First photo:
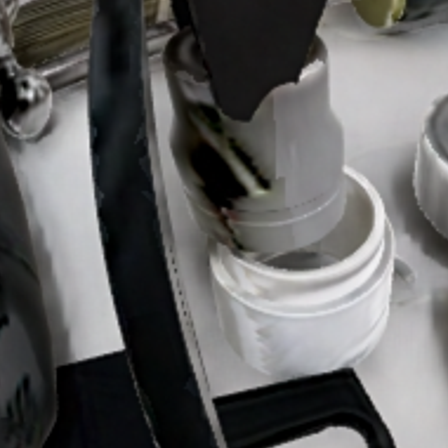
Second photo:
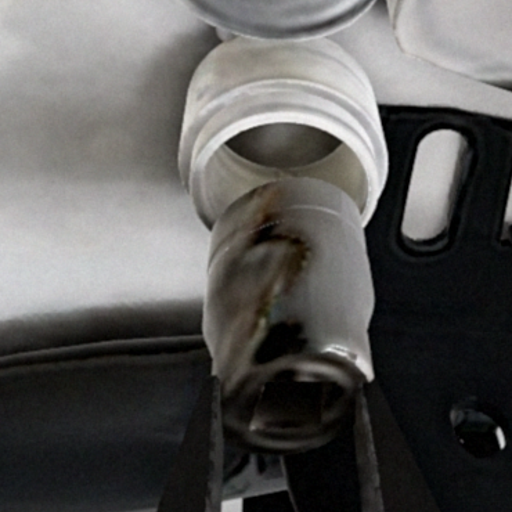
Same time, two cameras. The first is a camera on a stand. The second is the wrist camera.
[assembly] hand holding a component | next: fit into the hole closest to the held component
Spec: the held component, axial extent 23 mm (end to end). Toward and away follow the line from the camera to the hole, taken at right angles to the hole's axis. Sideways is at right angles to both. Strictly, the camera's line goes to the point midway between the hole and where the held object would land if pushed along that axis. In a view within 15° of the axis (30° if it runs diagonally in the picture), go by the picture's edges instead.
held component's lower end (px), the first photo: [266, 202]
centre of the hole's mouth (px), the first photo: [298, 209]
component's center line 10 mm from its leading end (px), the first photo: [260, 138]
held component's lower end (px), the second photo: [283, 234]
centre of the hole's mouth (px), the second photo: [284, 191]
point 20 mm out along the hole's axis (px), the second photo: [291, 311]
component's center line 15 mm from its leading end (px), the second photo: [288, 334]
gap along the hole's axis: 2.7 mm
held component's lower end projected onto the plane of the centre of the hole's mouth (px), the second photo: [282, 220]
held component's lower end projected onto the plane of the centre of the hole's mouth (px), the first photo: [266, 218]
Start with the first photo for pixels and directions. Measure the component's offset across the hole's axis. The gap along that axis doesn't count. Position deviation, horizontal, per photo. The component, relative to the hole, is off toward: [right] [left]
Left
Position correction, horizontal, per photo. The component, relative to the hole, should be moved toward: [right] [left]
Right
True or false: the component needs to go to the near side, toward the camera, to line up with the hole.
False
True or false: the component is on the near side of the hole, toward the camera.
True
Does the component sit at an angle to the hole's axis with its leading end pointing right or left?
right
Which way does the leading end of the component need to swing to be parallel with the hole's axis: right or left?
left
